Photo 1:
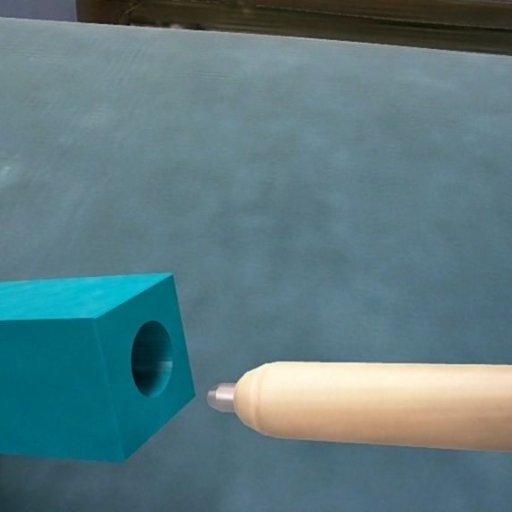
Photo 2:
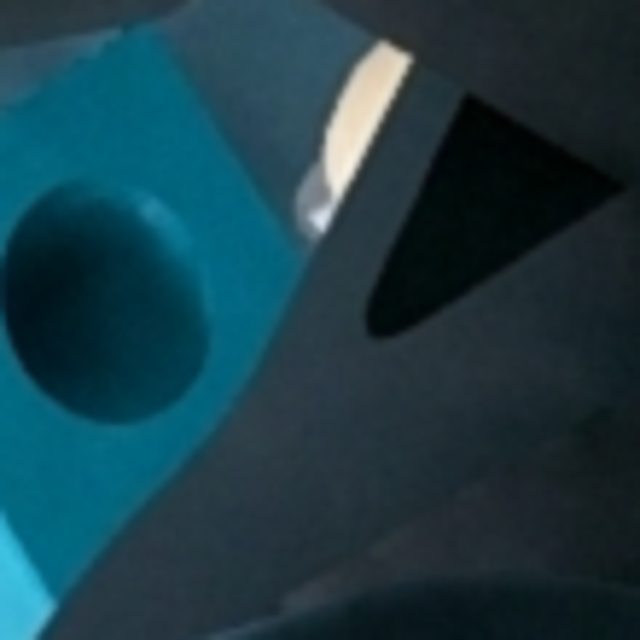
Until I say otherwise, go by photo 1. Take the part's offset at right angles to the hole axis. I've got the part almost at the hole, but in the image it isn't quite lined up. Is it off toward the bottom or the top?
bottom
